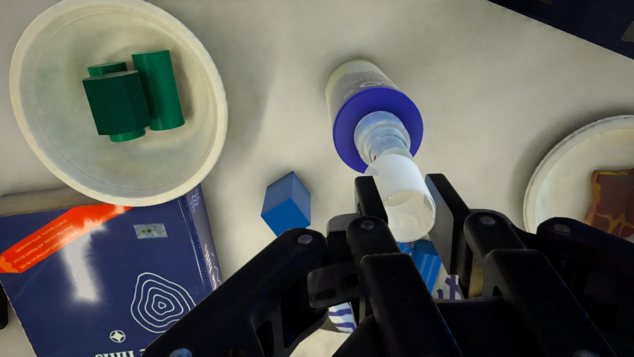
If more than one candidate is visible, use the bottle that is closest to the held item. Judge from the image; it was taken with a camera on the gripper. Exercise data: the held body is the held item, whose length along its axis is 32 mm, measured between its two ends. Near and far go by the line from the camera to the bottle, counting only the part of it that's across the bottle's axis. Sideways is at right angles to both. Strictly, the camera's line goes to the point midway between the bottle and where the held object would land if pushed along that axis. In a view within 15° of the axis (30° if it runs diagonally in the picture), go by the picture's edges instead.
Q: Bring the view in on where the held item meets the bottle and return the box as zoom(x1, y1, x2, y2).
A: zoom(350, 120, 470, 240)
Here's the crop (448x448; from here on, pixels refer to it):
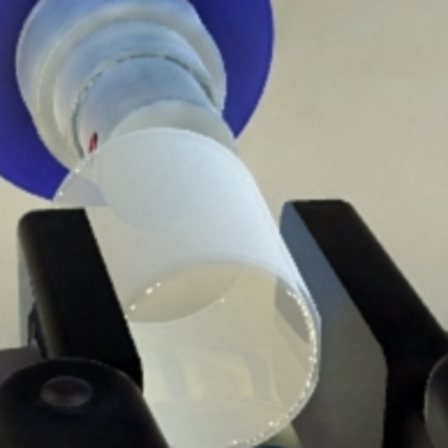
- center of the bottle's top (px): (168, 168)
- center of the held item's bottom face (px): (154, 230)
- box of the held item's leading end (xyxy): [46, 127, 262, 329]
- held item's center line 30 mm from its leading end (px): (210, 354)
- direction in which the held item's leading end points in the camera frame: [-0.02, -0.39, 0.92]
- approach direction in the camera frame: [-0.01, -0.37, 0.93]
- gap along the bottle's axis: 16.1 mm
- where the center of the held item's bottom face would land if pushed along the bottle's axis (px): (132, 180)

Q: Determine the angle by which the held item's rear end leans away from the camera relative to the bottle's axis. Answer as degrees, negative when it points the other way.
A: 1

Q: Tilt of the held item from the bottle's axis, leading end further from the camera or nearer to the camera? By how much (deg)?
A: nearer, 1 degree
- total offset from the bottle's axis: 4.5 mm
